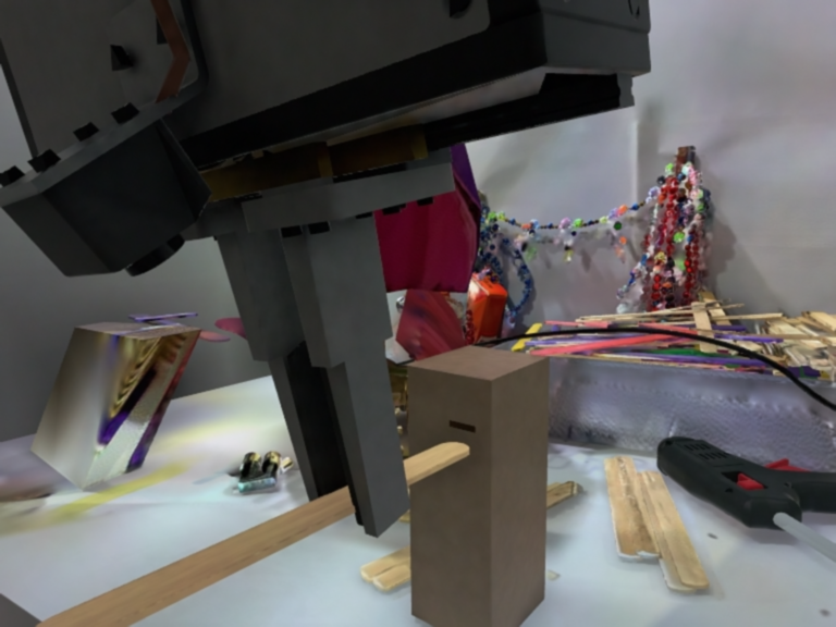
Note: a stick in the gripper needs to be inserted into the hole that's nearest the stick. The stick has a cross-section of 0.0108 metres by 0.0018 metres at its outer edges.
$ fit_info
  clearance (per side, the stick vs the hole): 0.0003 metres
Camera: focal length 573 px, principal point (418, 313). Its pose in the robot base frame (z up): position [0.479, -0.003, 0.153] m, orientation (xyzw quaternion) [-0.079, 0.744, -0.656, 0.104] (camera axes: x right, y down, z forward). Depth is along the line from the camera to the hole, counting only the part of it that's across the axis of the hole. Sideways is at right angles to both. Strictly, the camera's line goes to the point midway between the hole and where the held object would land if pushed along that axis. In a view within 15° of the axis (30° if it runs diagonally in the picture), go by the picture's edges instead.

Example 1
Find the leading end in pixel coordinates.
(462, 445)
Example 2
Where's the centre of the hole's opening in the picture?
(462, 426)
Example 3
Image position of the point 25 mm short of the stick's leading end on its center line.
(414, 468)
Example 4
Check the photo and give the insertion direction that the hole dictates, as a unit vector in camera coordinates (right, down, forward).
[0.63, -0.12, 0.77]
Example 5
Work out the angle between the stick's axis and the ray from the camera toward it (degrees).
38.7
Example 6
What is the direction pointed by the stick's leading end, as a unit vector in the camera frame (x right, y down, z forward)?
[0.63, -0.09, 0.77]
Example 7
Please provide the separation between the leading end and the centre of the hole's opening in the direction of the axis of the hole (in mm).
16
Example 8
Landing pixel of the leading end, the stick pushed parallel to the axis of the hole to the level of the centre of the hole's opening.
(488, 431)
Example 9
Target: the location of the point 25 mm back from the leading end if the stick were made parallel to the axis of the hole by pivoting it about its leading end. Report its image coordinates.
(414, 471)
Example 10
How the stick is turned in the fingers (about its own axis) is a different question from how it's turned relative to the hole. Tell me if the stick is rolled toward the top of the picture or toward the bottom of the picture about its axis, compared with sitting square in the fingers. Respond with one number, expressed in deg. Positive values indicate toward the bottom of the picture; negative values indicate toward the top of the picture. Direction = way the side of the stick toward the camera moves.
3.0
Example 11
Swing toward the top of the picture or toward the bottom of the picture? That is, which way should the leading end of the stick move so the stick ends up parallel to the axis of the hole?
up
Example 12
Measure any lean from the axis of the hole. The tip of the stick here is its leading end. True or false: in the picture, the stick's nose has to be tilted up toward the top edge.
True
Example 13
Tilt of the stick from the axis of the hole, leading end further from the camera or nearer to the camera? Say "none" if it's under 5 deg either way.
none
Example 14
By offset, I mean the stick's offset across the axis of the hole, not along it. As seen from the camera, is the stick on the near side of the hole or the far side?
near
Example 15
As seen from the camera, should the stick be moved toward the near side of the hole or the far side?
far
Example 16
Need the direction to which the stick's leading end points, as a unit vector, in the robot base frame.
[-0.41, -0.91, -0.04]
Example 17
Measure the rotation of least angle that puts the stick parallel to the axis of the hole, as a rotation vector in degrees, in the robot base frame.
[-2, 1, 0]
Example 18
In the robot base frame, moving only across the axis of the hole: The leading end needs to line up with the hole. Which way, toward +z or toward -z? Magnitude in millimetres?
0 mm
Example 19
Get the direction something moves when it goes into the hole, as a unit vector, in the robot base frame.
[-0.41, -0.91, 0.00]
